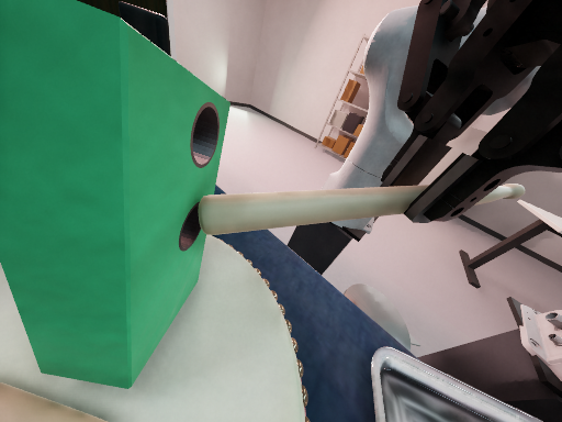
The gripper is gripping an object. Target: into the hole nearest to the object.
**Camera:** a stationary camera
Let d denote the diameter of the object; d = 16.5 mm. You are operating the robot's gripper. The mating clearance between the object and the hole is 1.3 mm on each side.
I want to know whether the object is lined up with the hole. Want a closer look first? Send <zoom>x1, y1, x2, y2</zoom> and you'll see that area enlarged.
<zoom>160, 130, 340, 310</zoom>
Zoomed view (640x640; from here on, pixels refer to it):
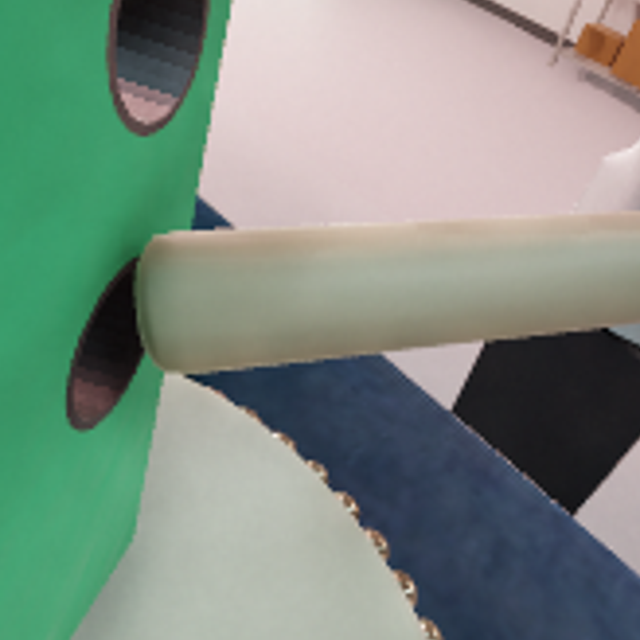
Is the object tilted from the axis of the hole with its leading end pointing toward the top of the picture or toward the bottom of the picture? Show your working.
Leading end at (143,306)
50 mm back along its center line: (537,275)
If it were straight, that would be at (551,426)
The difference has a component of 148.3 px toward the top of the picture
At about 7.59 px/mm, that's 148.3 / 7.59 = 19.5 mm
Its tail end leans asin(19.5 / 50) = 23° that way, so its leading end points toward the bottom of the picture
So: down
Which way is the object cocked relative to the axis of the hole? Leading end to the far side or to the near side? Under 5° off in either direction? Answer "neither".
near side
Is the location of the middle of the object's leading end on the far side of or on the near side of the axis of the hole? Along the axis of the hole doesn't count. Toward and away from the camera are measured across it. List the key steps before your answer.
Leading end at (143,306), hole at (119,341)
Gap along the axis ≈ 2.9 mm
Pushed straight in, it lands at (117,298)
Its miss has a component of 17.1 px to the near side
Scale that way ≈ 3.19 px/mm
Offset = 17.1 / 3.19 = 5.4 mm
So: near side
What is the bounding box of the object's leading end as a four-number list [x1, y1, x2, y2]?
[130, 241, 154, 371]
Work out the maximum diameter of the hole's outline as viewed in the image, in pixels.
165 px
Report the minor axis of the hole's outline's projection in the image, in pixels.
58 px
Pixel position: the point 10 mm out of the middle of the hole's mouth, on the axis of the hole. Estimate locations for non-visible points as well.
(201,365)
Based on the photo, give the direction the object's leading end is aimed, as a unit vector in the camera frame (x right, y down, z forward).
[-0.95, 0.08, -0.30]
